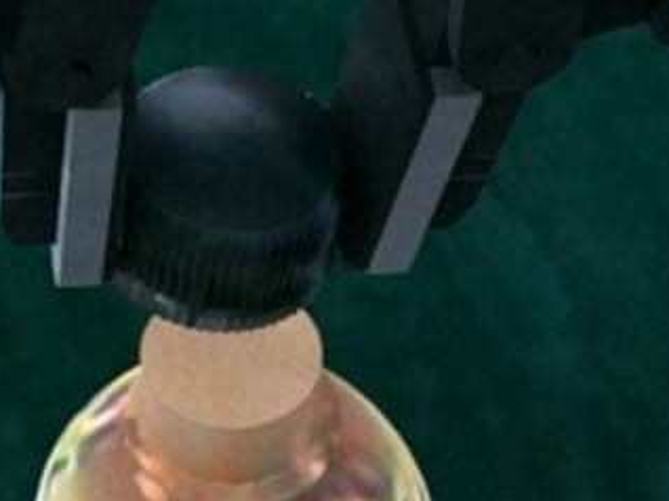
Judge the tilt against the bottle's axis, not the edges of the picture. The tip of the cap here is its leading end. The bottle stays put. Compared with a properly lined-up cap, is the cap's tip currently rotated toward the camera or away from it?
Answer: The tip is rotated 2° toward the camera.
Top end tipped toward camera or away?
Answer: away
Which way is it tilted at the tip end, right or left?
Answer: left
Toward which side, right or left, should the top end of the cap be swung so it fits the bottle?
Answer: left
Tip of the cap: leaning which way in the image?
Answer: Left
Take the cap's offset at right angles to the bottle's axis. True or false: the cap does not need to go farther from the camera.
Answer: False
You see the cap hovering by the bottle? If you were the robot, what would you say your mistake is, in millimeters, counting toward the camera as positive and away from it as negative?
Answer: +1.4 mm
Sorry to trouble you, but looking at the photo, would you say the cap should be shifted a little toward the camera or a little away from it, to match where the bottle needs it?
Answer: away
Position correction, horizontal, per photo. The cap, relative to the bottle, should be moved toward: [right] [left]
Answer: Right
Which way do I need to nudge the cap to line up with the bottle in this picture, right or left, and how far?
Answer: Right, 1.9 mm
